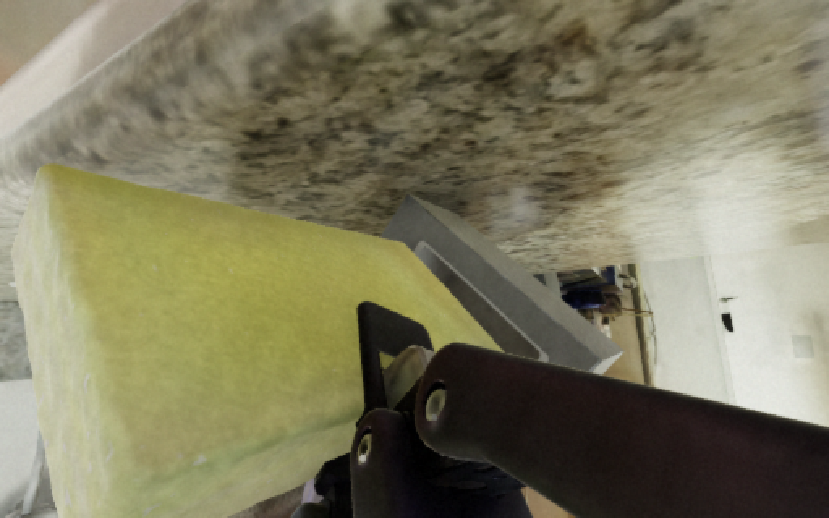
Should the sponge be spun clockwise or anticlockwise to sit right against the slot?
anticlockwise
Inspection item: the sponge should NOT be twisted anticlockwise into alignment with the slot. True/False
False
